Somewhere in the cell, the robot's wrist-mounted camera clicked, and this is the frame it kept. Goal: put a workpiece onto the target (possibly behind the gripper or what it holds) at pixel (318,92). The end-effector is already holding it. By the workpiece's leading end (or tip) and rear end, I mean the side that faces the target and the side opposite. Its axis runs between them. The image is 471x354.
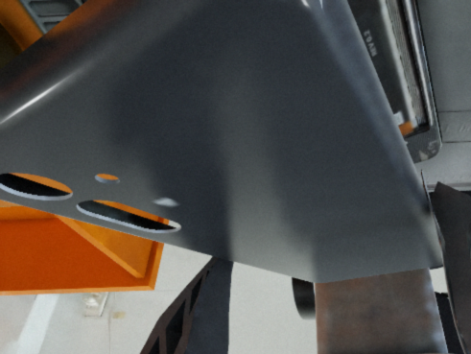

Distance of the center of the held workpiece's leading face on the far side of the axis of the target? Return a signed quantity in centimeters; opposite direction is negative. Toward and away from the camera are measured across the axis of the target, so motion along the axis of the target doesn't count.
+0.96
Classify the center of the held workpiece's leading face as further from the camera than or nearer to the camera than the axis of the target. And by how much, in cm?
0.96 cm further
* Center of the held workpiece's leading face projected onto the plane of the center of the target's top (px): (306, 113)
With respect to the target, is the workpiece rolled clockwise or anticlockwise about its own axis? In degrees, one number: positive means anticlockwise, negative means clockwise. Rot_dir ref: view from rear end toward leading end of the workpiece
+1
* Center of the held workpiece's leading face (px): (310, 223)
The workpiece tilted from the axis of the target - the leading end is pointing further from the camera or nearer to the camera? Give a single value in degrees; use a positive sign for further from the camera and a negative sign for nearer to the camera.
-12
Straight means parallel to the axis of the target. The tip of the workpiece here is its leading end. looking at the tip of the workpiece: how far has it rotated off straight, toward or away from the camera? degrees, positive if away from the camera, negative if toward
-12°
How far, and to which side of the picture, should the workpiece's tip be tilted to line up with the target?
2° to the right
